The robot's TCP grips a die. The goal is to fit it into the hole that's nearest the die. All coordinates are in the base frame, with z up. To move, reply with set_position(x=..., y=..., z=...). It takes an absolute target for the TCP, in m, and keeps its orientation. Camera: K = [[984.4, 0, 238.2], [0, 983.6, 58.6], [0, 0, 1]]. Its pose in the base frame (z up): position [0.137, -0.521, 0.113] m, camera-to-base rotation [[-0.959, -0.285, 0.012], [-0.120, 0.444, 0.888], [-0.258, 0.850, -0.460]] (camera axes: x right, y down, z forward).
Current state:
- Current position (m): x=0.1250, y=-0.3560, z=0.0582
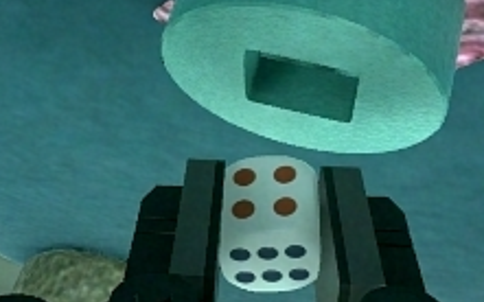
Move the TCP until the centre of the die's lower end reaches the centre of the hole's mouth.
set_position(x=0.1246, y=-0.3537, z=0.0362)
